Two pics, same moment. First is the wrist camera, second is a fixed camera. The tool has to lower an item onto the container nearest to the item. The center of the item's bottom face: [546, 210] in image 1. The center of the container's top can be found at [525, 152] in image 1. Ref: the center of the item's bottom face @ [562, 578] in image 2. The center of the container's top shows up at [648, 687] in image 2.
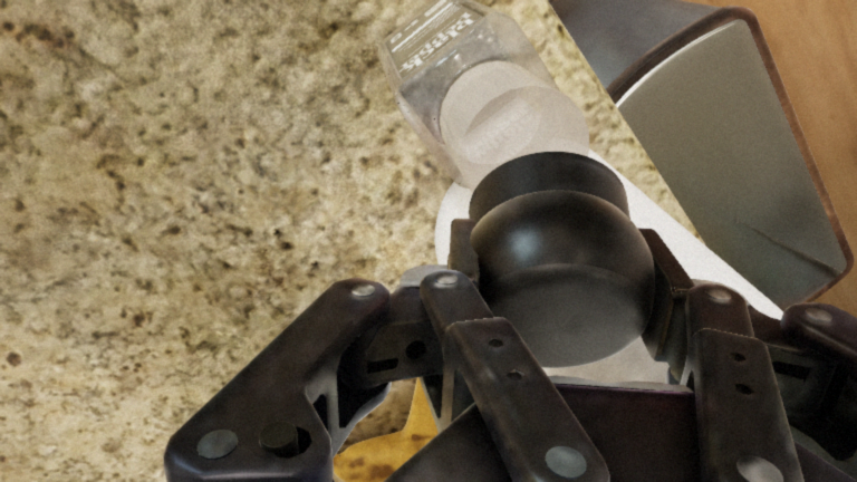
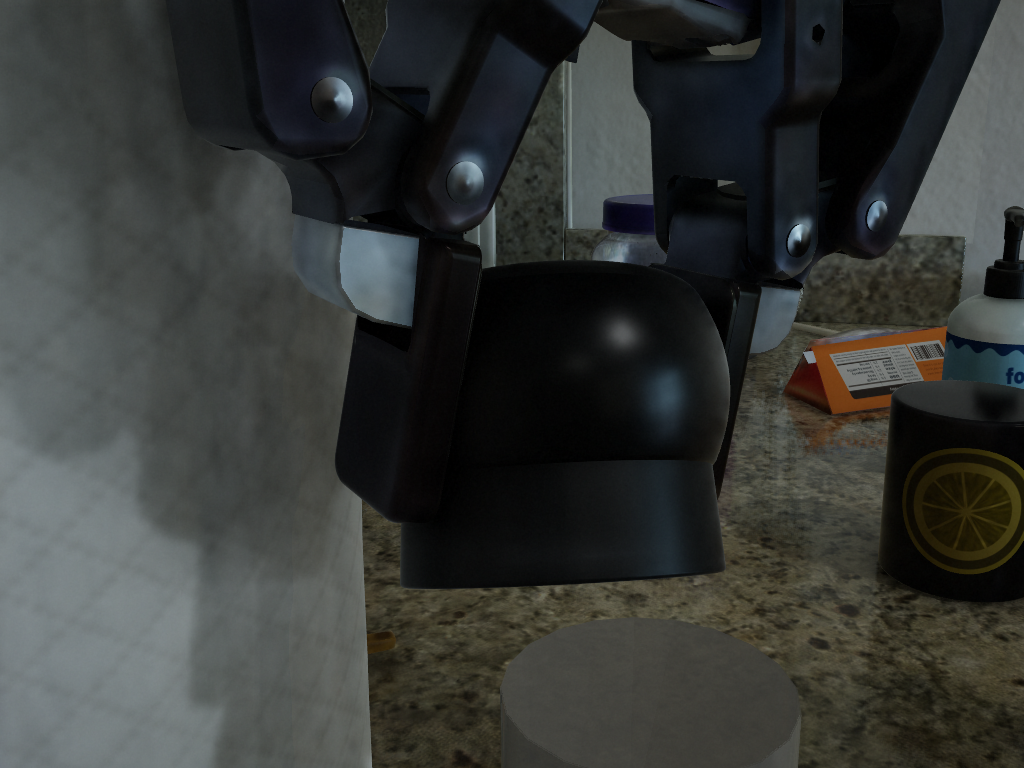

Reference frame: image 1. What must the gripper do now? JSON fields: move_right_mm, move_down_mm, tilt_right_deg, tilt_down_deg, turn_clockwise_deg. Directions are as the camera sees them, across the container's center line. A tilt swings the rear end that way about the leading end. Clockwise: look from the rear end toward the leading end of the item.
{"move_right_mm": -4.0, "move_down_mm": -14.8, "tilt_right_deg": 12, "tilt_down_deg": -21, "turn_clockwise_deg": 0}
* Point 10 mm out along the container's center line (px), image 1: [535, 163]
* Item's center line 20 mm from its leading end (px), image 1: [550, 260]
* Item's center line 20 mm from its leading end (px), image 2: [554, 444]
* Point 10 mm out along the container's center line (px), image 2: [650, 624]
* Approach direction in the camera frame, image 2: [0.01, 0.97, 0.26]
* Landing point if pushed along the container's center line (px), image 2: [562, 653]
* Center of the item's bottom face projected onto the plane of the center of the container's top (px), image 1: [534, 195]

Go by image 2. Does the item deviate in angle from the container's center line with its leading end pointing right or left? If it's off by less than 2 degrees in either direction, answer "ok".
Right
